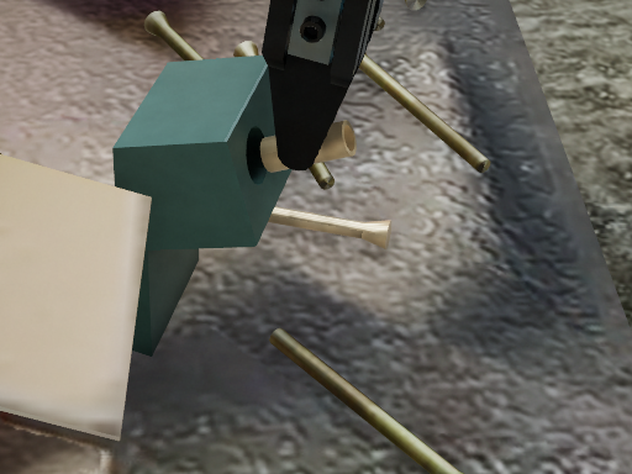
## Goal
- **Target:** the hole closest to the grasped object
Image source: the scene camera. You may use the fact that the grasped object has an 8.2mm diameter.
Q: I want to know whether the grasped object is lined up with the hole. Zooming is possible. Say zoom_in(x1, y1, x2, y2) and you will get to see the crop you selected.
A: zoom_in(210, 60, 400, 250)
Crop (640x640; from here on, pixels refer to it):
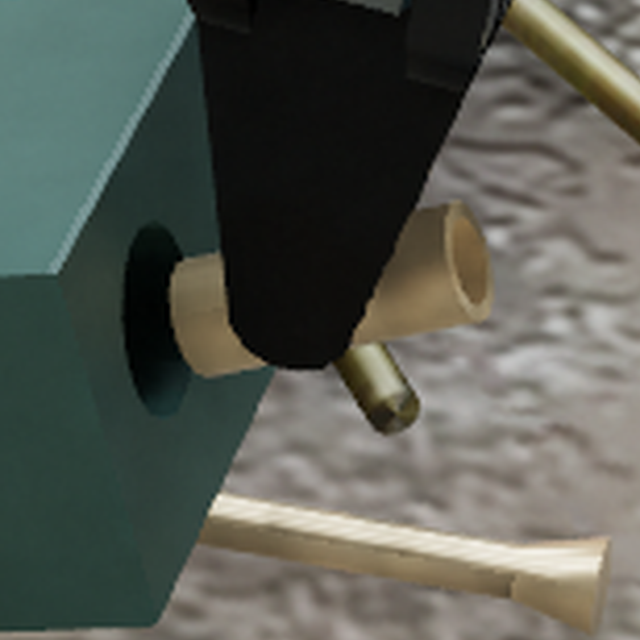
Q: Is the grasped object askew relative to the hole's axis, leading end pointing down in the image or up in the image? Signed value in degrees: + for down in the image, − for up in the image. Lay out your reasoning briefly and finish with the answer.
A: Leading end at [196, 318]
20 mm back along its center line: [460, 263]
If it were straight, that would be at [470, 303]
The difference has a component of 40.8 px up in the image
At about 14.71 px/mm, that's 40.8 / 14.71 = 2.8 mm
Its rear end leans asin(2.8 / 20) = 8° that way, so its leading end points down in the image
Answer: 8
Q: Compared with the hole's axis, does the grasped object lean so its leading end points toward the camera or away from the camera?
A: Away
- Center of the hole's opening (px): [158, 320]
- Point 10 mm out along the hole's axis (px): [294, 313]
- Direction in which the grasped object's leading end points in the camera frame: [-0.91, 0.17, 0.38]
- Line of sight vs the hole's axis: 69°
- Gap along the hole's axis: 2.7 mm
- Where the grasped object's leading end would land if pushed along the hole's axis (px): [160, 320]
